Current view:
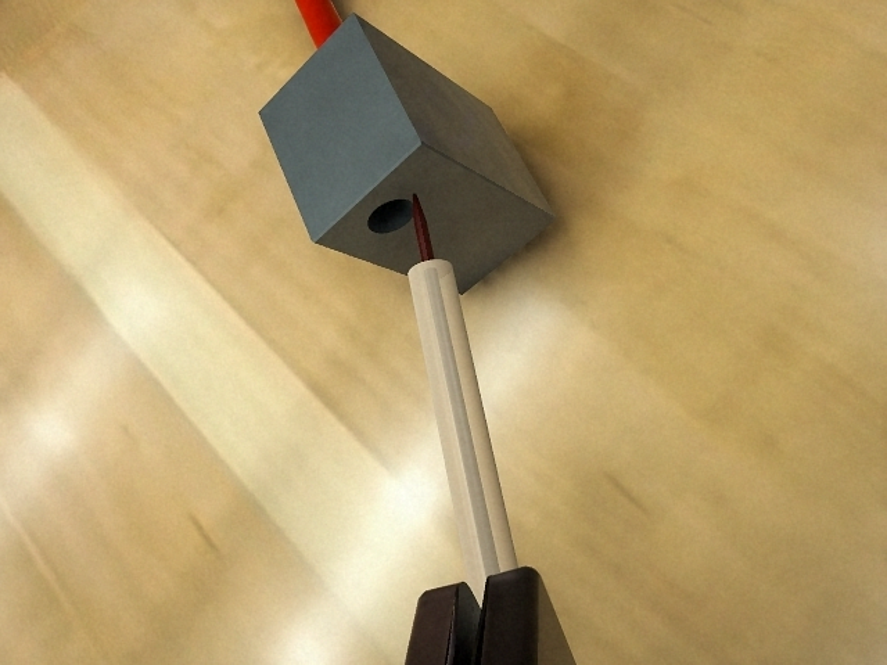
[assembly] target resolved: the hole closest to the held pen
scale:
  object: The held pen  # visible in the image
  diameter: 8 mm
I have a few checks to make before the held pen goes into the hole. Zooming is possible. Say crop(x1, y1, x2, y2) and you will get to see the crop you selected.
crop(270, 70, 540, 340)
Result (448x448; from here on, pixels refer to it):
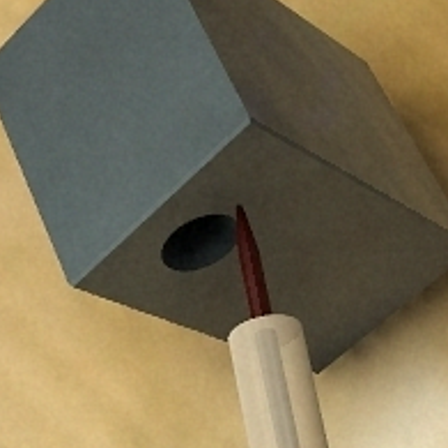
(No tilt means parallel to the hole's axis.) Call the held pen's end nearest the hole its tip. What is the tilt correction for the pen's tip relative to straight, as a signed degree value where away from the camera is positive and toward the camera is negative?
+3°
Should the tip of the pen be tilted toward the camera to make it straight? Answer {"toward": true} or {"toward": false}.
{"toward": false}
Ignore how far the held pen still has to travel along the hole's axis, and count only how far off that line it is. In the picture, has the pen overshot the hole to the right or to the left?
It has overshot to the right.
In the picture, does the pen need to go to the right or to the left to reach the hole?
It needs to go to the left.
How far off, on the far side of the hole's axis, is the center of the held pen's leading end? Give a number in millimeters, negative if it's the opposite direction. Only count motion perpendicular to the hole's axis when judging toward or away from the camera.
-5.0
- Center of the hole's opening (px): (201, 243)
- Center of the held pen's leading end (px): (239, 206)
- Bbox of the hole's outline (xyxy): [161, 214, 240, 271]
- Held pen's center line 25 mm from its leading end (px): (280, 409)
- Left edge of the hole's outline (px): (162, 262)
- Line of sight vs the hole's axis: 55 degrees
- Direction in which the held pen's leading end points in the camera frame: [-0.19, -0.90, 0.39]
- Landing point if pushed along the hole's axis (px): (234, 197)
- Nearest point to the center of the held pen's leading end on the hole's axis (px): (205, 252)
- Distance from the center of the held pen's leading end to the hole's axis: 7.5 mm
